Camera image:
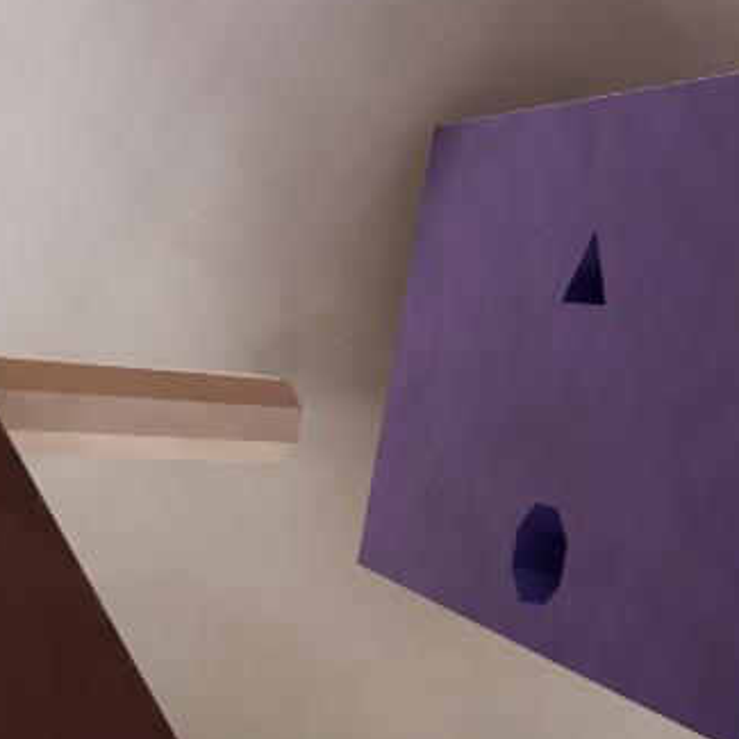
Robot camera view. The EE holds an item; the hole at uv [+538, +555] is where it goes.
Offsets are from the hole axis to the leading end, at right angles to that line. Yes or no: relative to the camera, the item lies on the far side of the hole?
No
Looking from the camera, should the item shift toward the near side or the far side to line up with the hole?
Far side
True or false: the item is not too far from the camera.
True
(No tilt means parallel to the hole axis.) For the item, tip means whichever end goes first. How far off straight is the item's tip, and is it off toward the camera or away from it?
32°, away from the camera
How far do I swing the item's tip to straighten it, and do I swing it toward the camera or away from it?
32°, toward the camera
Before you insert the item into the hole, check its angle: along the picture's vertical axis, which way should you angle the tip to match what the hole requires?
Down
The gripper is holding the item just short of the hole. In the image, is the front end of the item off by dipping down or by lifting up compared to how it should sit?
up
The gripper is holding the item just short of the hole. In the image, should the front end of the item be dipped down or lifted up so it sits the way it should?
down
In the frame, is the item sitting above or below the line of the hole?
Above
